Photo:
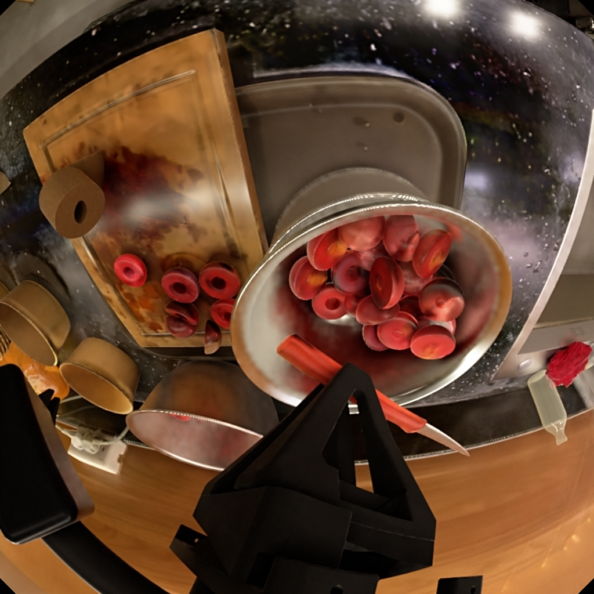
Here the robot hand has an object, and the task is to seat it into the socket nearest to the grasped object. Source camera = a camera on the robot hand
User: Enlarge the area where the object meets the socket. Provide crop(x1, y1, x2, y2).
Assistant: crop(0, 40, 370, 410)
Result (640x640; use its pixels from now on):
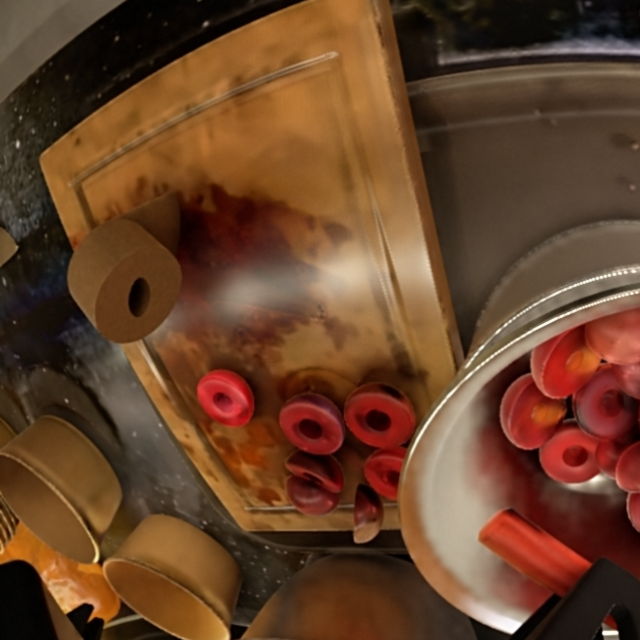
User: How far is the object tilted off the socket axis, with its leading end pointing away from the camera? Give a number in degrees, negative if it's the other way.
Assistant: -9
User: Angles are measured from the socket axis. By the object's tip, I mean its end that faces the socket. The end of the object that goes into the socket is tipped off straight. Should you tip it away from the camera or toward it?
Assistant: away
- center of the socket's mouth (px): (139, 297)
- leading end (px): (488, 522)
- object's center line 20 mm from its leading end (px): (548, 563)
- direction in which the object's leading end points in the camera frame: [-0.81, -0.58, -0.11]
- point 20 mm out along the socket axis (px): (164, 323)
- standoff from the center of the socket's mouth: 148 mm
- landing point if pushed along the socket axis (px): (165, 258)
